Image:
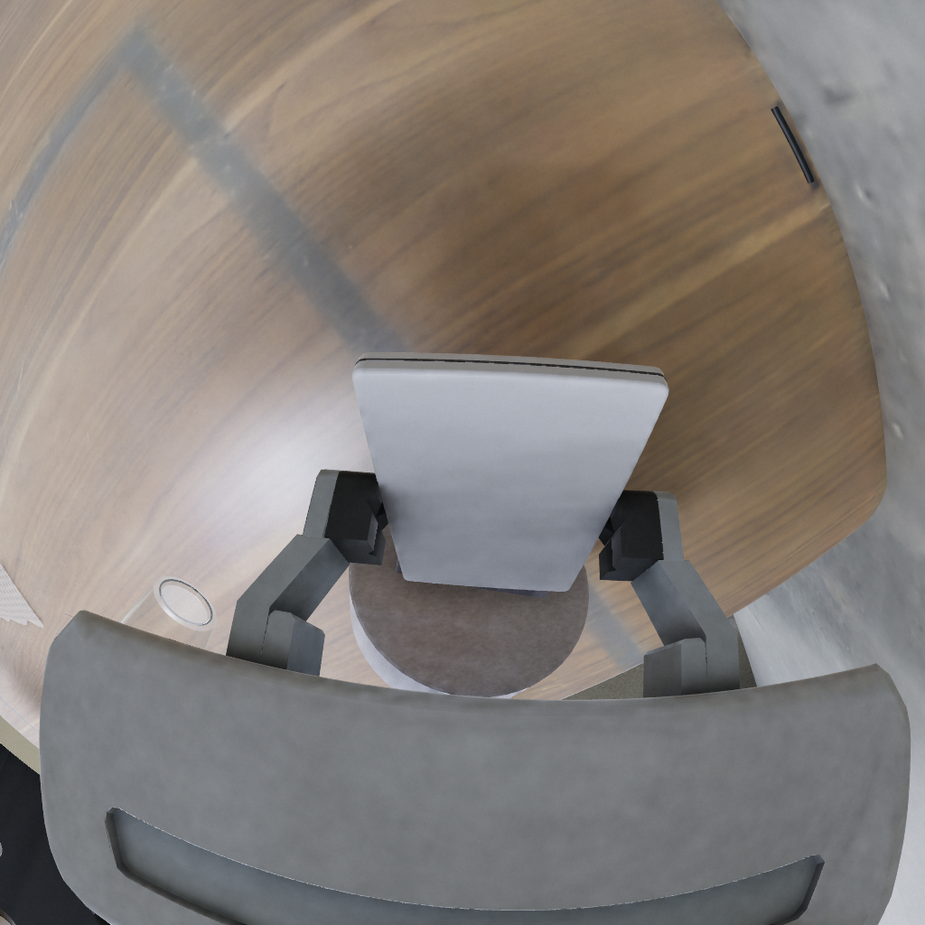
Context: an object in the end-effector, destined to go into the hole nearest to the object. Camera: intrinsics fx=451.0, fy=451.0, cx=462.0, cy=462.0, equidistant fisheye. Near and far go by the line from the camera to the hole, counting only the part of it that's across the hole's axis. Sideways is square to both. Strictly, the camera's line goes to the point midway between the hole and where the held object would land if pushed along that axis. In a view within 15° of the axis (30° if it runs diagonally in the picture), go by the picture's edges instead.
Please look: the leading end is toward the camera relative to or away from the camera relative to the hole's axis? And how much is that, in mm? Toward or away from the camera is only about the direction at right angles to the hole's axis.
Toward, 12.2 mm

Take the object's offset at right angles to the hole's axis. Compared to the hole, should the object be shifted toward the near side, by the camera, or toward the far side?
Toward the far side, 12.2 mm.

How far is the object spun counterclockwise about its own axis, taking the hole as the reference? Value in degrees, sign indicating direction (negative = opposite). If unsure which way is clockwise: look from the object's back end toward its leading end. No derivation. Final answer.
1

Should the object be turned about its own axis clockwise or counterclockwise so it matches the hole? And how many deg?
Clockwise, 1 deg

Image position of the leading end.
(485, 580)

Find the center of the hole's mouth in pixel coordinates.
(475, 573)

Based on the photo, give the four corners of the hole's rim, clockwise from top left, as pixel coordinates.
(400, 545), (549, 572), (549, 599), (394, 572)

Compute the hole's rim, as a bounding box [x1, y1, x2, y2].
[394, 545, 549, 599]

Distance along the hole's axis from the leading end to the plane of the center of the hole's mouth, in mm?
22.0 mm

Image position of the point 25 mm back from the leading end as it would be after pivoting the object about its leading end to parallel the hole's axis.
(508, 542)

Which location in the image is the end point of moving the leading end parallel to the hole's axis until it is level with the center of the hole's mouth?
(470, 605)
